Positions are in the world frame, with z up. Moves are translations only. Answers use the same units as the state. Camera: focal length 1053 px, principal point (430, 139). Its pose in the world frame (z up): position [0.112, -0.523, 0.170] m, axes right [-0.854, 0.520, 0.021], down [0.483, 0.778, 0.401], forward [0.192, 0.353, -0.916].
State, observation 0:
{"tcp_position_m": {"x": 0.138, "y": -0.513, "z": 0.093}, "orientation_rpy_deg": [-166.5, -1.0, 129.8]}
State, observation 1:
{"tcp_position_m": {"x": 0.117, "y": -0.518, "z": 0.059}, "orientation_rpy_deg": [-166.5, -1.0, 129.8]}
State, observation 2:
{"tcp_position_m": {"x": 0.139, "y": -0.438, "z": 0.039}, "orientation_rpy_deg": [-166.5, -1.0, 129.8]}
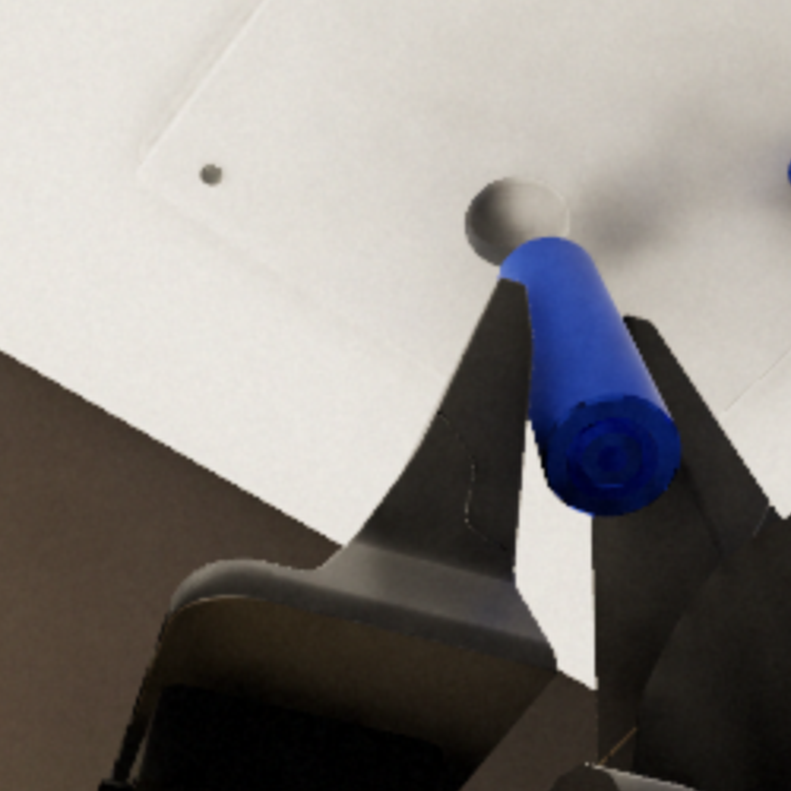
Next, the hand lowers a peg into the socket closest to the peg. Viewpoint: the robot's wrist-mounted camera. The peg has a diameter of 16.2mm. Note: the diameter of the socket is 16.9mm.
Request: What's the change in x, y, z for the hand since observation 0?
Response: {"x": 0.001, "y": 0.075, "z": -0.054}

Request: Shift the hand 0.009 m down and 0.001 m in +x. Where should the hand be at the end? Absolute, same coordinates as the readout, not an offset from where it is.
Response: {"x": 0.140, "y": -0.438, "z": 0.030}

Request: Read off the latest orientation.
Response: [-166.5, -1.0, 129.8]

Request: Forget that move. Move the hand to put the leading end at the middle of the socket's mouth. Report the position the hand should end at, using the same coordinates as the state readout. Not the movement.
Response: {"x": 0.140, "y": -0.444, "z": 0.028}
